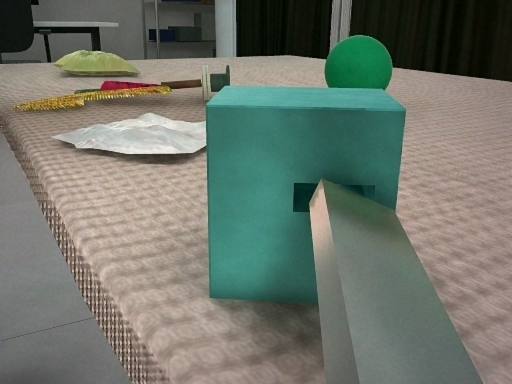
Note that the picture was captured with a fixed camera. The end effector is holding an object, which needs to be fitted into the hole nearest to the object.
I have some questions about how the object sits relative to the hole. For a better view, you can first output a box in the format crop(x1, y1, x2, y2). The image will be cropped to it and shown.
crop(250, 120, 480, 350)
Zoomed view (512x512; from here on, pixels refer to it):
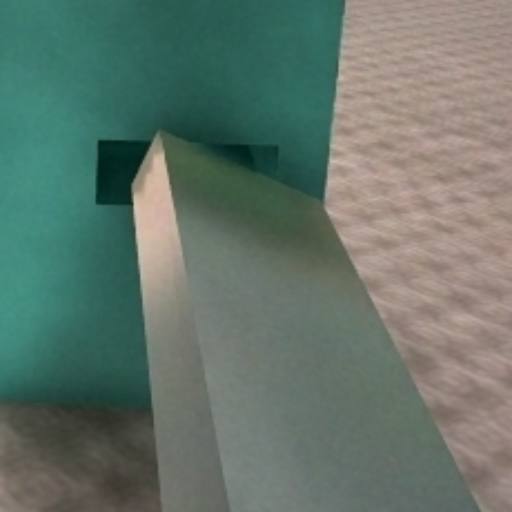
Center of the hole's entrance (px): (186, 175)
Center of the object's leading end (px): (225, 192)
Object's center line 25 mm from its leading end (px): (252, 279)
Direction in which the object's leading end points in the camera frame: [0.07, -0.32, 0.94]
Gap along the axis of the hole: 4.2 mm
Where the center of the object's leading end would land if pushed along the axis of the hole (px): (222, 180)
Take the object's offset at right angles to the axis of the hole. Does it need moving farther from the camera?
No.
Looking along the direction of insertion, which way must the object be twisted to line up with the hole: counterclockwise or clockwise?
counterclockwise
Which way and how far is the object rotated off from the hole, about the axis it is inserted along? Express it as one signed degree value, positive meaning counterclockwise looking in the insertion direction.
-22.7°
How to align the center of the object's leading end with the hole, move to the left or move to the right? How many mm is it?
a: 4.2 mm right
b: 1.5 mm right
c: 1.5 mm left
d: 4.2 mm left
d
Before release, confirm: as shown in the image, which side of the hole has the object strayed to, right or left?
Right
